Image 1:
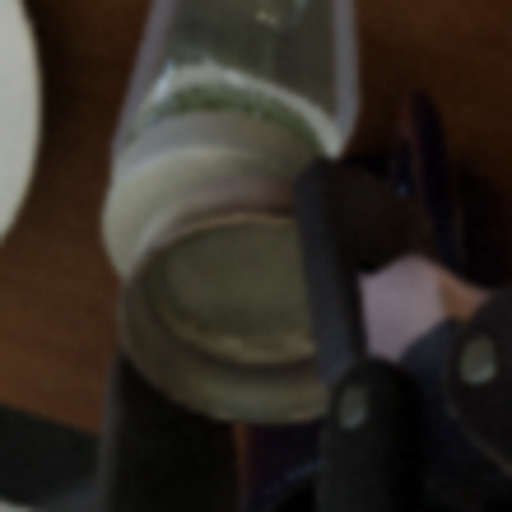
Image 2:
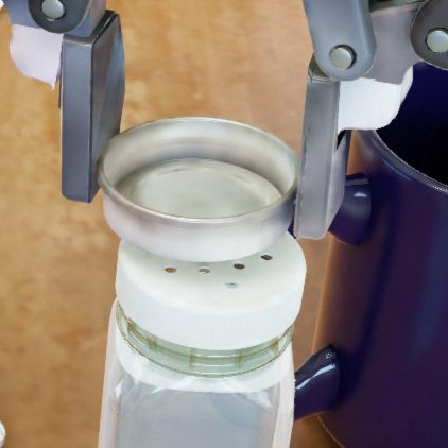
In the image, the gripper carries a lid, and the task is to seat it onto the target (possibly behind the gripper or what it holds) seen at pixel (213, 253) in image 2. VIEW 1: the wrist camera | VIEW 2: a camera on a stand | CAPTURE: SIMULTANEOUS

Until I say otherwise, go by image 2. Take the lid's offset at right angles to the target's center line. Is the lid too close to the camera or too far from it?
Too far
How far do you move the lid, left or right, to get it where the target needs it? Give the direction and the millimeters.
4.3 mm right
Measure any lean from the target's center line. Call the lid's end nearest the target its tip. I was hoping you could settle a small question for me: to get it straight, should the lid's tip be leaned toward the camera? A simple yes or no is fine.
No
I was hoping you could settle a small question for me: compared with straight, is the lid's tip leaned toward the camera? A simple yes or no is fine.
Yes
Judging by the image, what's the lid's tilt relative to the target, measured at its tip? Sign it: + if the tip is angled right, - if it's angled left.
3°
